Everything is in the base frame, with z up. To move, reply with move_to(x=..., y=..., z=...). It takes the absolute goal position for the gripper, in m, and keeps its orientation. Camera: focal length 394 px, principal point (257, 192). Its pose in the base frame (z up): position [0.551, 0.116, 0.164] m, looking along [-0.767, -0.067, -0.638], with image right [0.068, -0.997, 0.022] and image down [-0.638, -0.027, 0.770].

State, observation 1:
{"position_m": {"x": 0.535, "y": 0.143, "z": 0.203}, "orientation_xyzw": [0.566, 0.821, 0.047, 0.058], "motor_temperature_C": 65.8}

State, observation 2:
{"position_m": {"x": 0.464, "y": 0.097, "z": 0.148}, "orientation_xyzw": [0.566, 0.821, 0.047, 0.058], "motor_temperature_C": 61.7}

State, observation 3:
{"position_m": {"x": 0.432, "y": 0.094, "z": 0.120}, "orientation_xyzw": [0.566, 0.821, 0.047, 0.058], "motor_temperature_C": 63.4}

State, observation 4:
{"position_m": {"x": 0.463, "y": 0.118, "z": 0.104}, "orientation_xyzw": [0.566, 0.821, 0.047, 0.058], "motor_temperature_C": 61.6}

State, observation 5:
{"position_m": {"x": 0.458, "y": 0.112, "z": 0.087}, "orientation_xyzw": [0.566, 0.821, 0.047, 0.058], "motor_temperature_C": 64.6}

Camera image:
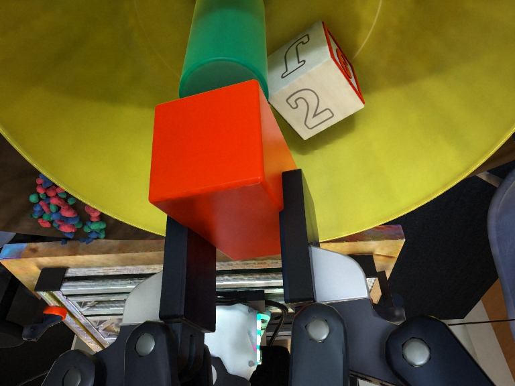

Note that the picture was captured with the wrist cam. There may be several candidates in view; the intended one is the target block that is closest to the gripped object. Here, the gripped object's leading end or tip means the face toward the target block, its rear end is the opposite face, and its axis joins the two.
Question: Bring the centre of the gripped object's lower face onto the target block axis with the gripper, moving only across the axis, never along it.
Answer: move_to(x=0.470, y=0.118, z=0.087)
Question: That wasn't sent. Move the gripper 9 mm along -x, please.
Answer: move_to(x=0.449, y=0.112, z=0.087)
